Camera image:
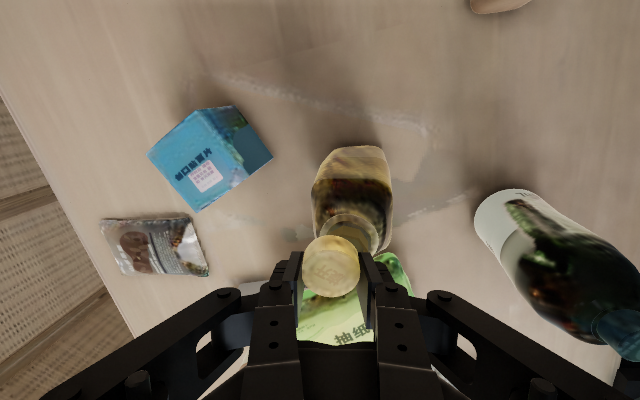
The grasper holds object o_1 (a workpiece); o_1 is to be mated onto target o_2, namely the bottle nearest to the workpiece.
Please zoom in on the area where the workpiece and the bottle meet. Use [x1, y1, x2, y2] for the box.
[280, 200, 390, 310]
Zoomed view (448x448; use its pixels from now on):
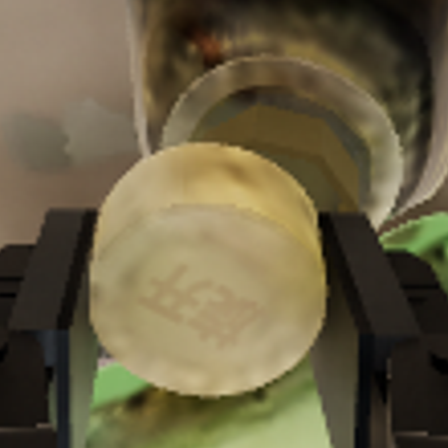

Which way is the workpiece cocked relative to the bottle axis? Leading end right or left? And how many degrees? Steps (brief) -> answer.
Leading end at x=206, y=237
10 mm back along its center line: x=210, y=281
If it were straight, that would be at x=196, y=282
The difference has a component of 12.9 px right
At about 7.97 px/mm, that's 12.9 / 7.97 = 1.6 mm
Its back end leans asin(1.6 / 10) = 9° that way, so its leading end points left
Answer: 9 degrees left

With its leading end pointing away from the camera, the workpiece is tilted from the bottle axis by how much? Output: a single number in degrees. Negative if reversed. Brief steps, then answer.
Leading end at x=206, y=237
10 mm back along its center line: x=210, y=281
If it were straight, that would be at x=196, y=282
The difference has a component of 2.6 px toward the camera
At about 6.57 px/mm, that's 2.6 / 6.57 = 0.4 mm
Its back end leans asin(0.4 / 10) = 2° that way, so its leading end points away from the camera
Answer: 2
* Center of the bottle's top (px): x=268, y=218
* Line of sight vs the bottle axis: 33 degrees
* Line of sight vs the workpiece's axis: 33 degrees
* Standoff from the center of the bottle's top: 5.7 mm
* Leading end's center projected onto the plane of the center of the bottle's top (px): x=211, y=214
